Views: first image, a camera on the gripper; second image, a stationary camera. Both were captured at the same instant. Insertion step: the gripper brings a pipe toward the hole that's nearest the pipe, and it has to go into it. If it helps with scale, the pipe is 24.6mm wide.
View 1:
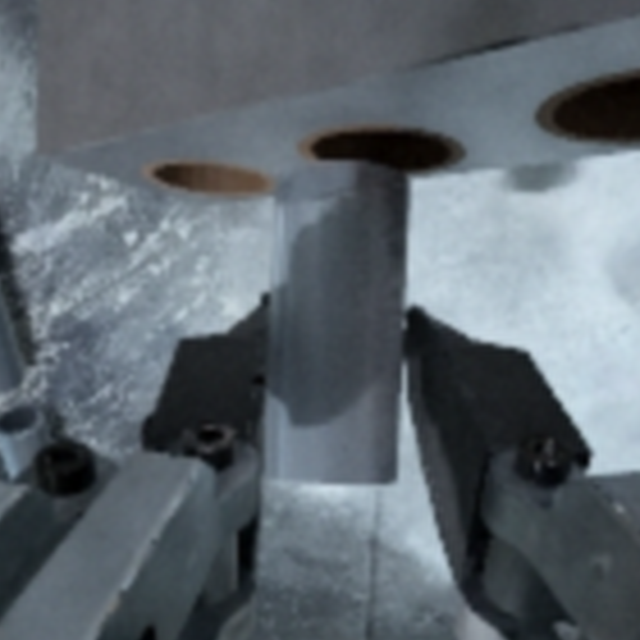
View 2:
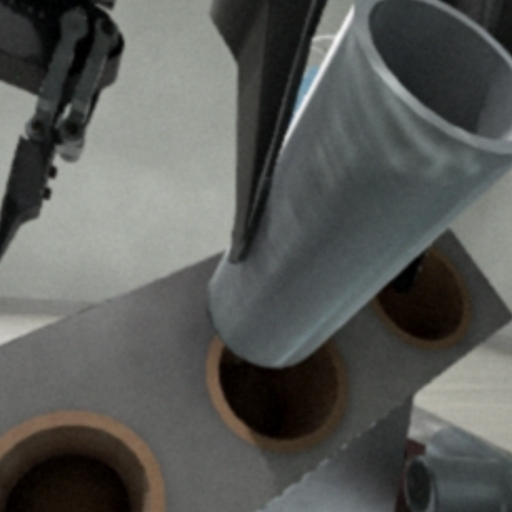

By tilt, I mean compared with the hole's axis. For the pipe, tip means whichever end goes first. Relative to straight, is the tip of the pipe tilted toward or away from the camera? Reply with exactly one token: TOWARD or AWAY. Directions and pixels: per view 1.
AWAY
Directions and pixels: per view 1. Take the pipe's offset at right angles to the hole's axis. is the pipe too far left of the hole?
yes
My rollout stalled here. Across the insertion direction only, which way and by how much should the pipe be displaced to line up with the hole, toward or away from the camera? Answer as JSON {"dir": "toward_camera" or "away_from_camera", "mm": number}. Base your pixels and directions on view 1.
{"dir": "away_from_camera", "mm": 10.0}
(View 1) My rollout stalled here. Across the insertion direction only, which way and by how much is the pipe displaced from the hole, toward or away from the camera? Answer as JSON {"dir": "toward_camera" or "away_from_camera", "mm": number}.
{"dir": "toward_camera", "mm": 10.0}
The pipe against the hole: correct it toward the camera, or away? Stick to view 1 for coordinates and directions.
away
